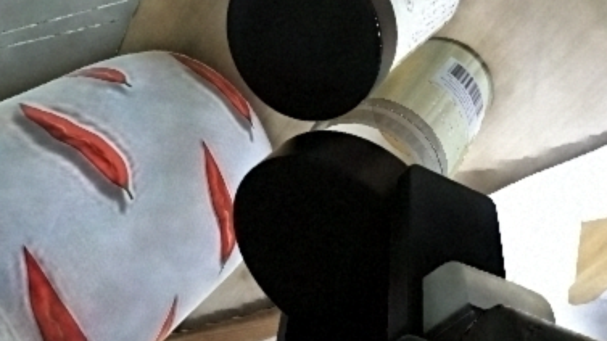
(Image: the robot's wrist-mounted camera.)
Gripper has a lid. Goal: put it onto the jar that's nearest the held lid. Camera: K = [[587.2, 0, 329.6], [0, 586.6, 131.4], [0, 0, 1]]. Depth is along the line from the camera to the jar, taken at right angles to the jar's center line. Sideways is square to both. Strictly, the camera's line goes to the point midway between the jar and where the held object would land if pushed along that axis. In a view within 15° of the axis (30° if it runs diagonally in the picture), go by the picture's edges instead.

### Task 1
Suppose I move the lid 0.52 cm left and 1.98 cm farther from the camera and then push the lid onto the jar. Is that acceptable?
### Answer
No. Tilt the lid's tail end 3 deg right and 6 deg closer to the camera, pivoting on its leading end. Then make that move, and guide it straight on.

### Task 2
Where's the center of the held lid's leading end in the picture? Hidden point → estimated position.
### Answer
[350, 228]

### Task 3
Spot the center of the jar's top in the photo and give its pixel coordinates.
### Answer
[359, 186]

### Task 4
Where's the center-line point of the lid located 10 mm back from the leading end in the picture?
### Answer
[329, 253]

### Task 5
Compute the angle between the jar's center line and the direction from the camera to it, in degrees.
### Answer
36

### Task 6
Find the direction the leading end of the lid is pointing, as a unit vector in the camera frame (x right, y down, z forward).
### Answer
[0.51, -0.42, 0.75]

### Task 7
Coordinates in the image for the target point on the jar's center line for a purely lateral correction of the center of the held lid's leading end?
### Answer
[297, 261]

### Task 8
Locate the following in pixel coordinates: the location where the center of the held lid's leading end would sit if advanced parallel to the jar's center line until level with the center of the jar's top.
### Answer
[406, 155]
